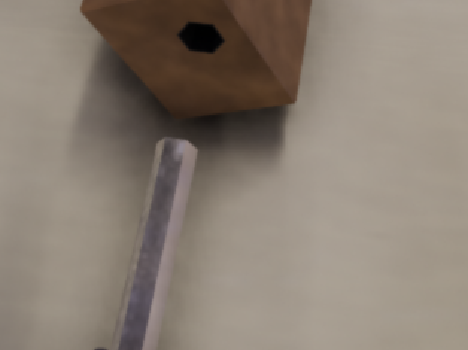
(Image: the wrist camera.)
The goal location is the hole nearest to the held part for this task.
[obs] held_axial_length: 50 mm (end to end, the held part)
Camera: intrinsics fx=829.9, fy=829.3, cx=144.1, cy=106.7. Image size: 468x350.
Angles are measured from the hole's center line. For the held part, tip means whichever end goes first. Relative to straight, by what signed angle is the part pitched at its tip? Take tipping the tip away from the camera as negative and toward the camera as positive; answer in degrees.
+8°

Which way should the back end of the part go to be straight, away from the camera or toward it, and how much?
Toward the camera, 8 degrees.
